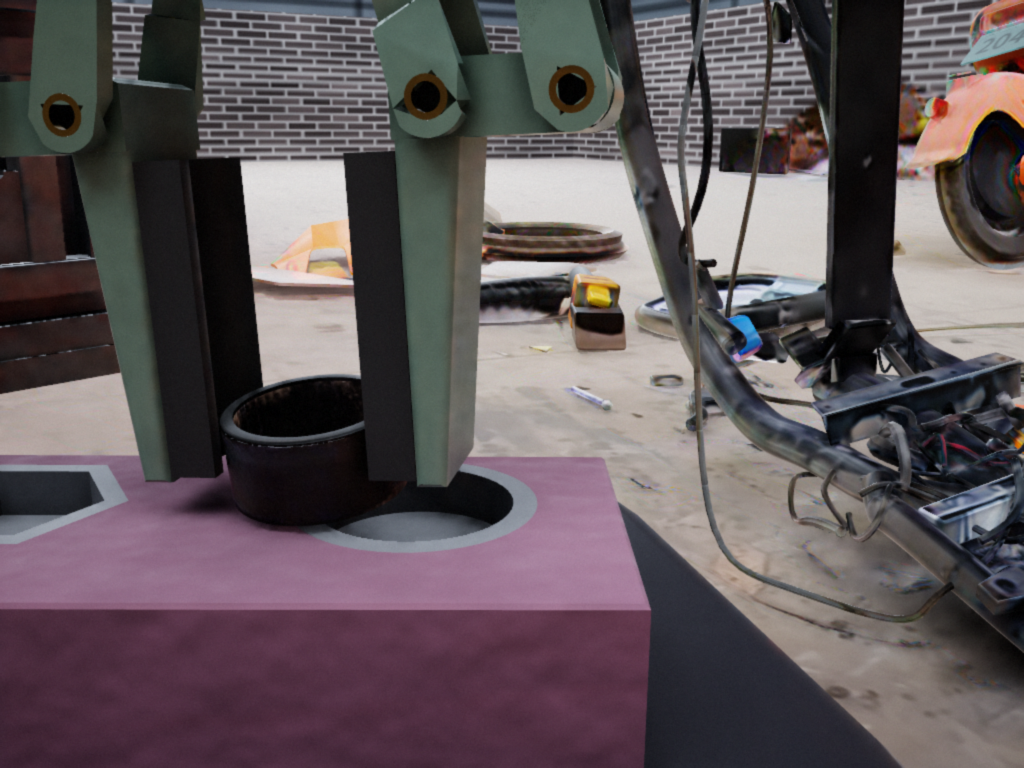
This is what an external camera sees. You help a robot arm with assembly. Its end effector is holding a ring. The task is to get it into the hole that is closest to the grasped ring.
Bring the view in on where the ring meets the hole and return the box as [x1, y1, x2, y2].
[60, 160, 660, 760]
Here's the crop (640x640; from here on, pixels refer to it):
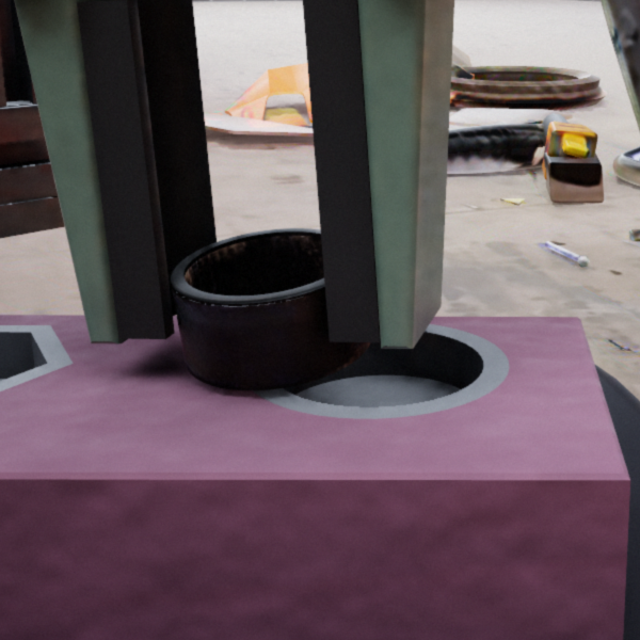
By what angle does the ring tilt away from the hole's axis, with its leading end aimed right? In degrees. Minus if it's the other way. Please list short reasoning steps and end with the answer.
Leading end at (280, 344)
10 mm back along its center line: (271, 287)
If it were straight, that would be at (277, 284)
The difference has a component of 6.0 px left
At about 6.51 px/mm, that's 6.0 / 6.51 = 0.9 mm
Its top leans asin(0.9 / 10) = 5° that way, so its leading end points right
Answer: +5
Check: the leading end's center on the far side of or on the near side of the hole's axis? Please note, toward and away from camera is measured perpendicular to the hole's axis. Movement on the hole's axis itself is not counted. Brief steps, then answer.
Leading end at (280, 344), hole at (378, 364)
Gap along the axis ≈ 3.1 mm
Pushed straight in, it lands at (280, 362)
Its miss has a component of 6.0 px to the far side
Scale that way ≈ 2.27 px/mm
Offset = 6.0 / 2.27 = 2.6 mm
Answer: Far side
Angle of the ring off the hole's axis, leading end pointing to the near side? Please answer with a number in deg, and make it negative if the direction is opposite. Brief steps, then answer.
If it were straight, the ring would be seen about 70° from end-on
It's seen about 64° from end-on
Its top leans 70 - 64 = 6° to the near side, so its leading end points to the far side
Answer: -6
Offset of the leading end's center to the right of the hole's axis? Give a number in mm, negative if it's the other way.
-15.4
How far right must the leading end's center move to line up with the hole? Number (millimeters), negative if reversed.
+15.4
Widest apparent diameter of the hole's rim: 212 px
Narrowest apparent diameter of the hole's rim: 78 px
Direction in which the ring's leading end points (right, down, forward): [0.07, 0.93, 0.37]
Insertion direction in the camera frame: [-0.01, 0.97, 0.25]
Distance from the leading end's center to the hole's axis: 15.6 mm
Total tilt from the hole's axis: 8°
